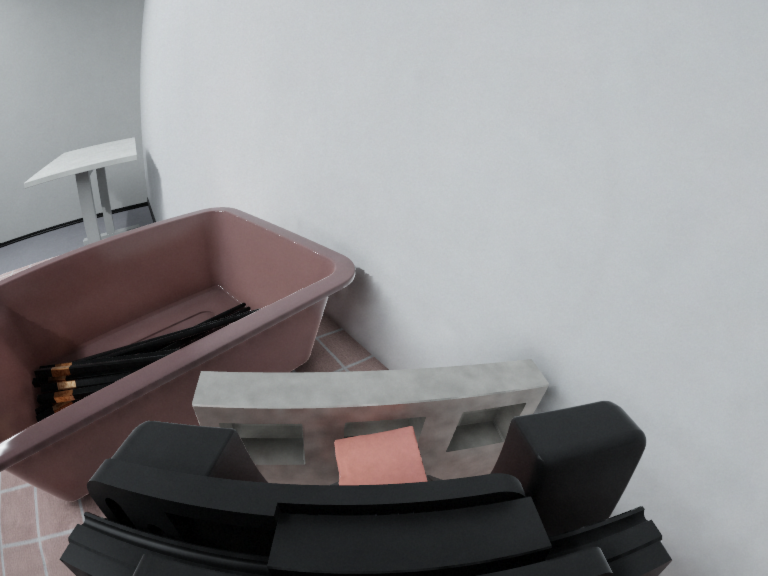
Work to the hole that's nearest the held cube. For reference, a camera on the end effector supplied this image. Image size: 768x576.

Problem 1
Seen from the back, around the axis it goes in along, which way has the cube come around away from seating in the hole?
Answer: Counterclockwise

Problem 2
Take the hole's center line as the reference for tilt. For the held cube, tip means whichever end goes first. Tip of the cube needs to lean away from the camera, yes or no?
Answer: Yes

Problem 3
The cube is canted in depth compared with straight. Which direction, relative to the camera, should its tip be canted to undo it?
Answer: Away from the camera

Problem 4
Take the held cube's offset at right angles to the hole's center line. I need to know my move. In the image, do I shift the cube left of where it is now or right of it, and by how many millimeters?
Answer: Right of it, 3.0 mm

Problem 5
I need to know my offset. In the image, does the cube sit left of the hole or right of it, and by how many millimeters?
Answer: Left of it, 3.0 mm

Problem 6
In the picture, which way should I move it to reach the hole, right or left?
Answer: right

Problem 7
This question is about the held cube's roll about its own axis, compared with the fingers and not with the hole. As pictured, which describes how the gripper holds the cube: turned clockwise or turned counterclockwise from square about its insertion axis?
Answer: It's held turned counterclockwise from square.
